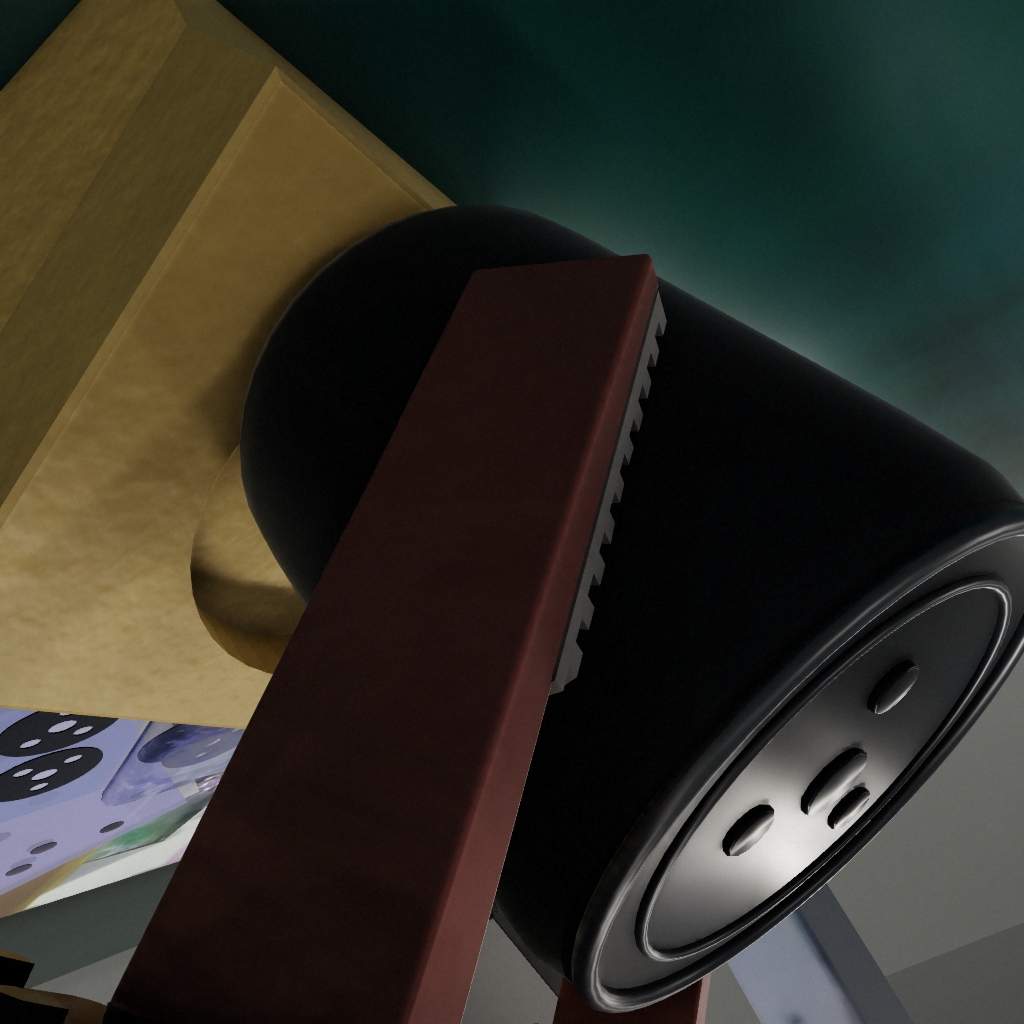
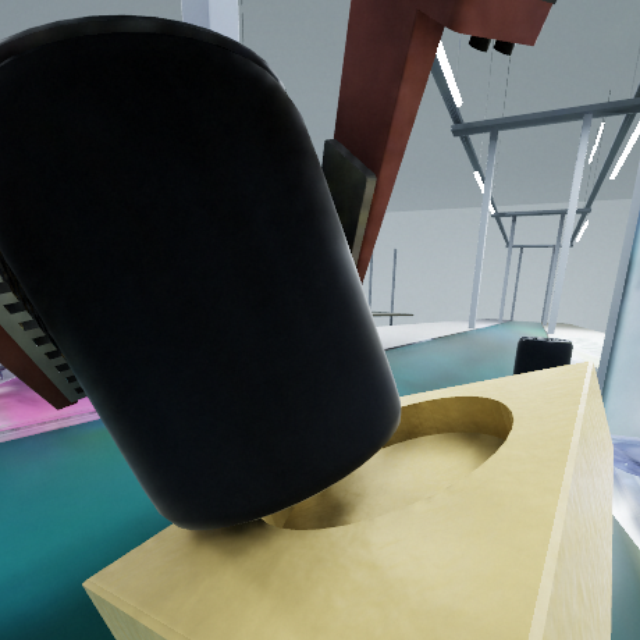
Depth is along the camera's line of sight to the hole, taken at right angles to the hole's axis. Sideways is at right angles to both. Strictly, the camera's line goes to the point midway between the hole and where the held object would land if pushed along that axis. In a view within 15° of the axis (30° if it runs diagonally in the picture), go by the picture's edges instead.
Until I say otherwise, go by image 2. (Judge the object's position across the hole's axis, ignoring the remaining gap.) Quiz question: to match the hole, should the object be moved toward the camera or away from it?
Toward it
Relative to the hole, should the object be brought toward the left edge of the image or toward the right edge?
It should be brought toward the right edge.
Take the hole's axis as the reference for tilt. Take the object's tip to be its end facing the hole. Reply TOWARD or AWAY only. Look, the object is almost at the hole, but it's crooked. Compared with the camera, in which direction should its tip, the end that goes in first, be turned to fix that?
TOWARD
